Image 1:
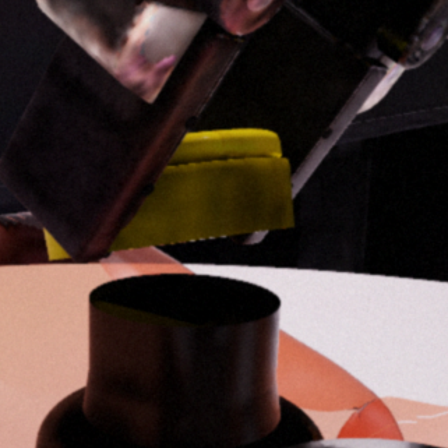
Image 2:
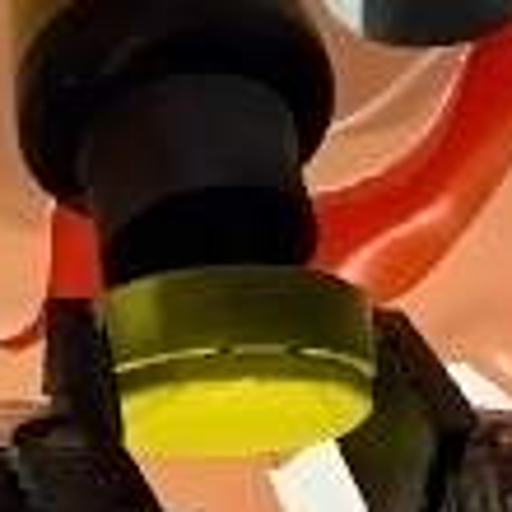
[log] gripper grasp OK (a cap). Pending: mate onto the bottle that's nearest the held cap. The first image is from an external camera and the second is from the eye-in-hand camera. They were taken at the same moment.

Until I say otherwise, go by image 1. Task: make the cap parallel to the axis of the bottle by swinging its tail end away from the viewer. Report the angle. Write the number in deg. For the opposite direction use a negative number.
-13
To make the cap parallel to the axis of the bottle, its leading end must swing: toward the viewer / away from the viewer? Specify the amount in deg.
Away, 13°
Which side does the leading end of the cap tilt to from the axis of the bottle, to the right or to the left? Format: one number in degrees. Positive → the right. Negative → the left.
+9
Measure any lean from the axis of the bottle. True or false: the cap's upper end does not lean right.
true
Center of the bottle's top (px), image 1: (183, 297)
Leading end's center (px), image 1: (169, 243)
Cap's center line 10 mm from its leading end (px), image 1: (161, 182)
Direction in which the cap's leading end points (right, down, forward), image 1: [0.14, 0.99, 0.03]
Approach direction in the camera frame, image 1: [0.01, 0.96, 0.27]
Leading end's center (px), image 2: (226, 318)
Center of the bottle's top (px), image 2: (211, 256)
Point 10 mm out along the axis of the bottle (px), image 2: (224, 316)
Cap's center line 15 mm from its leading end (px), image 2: (230, 424)
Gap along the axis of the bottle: 8.9 mm
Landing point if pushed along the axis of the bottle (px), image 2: (214, 266)
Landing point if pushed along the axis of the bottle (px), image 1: (168, 296)
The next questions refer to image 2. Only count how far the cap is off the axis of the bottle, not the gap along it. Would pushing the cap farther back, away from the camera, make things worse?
Yes
